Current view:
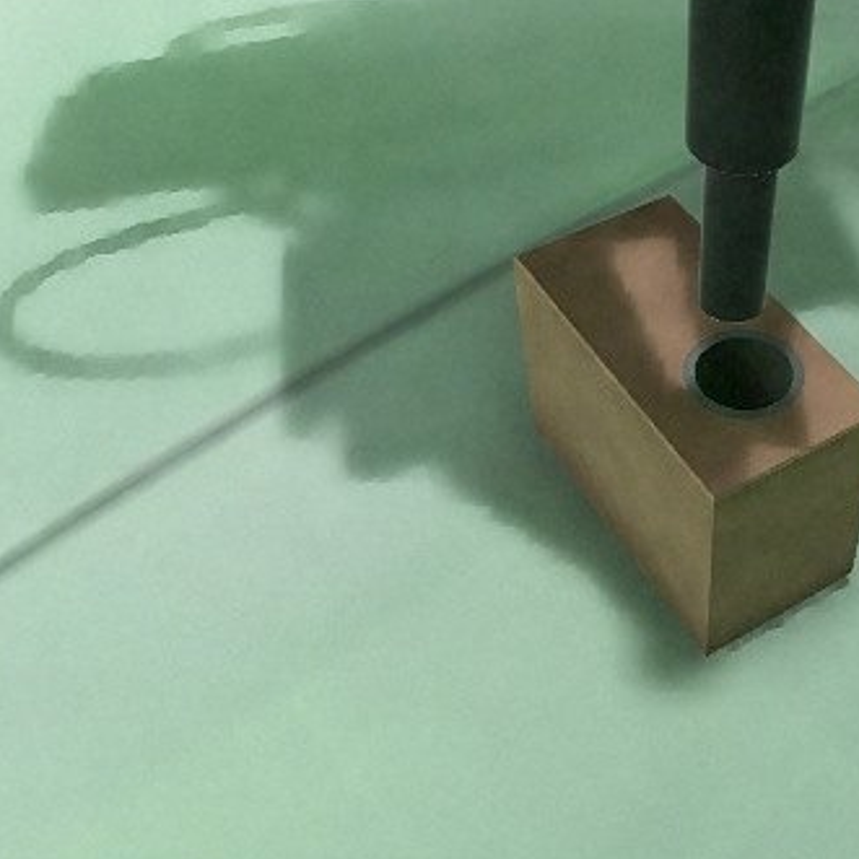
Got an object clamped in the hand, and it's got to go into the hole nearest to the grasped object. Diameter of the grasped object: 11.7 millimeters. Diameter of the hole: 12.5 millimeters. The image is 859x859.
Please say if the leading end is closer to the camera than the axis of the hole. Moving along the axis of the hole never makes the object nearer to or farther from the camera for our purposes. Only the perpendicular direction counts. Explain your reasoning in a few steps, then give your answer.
Leading end at (731, 303), hole at (743, 372)
Gap along the axis ≈ 15.6 mm
Pushed straight in, it lands at (726, 394)
Its miss has a component of 23.0 px closer to the camera
Scale that way ≈ 5.88 px/mm
Offset = 23.0 / 5.88 = 3.9 mm
Answer: yes

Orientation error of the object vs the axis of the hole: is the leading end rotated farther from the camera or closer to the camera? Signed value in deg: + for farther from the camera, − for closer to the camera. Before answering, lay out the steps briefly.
If it were straight, the object would be seen about 46° from end-on
It's seen about 46° from end-on
Its tail end leans 46 - 46 = 0°
Answer: 0

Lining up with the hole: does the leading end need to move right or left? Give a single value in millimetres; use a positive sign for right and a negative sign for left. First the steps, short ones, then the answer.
Leading end at (731, 303), hole at (743, 372)
Gap along the axis ≈ 15.6 mm
Pushed straight in, it lands at (726, 394)
Its miss has a component of 15.8 px left
Scale that way ≈ 7.98 px/mm
Offset = 15.8 / 7.98 = 2.0 mm
Answer: 2.0
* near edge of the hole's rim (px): (741, 410)
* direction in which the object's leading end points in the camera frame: [-0.04, 0.64, 0.77]
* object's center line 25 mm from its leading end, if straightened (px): (741, 124)
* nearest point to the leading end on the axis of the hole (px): (750, 281)
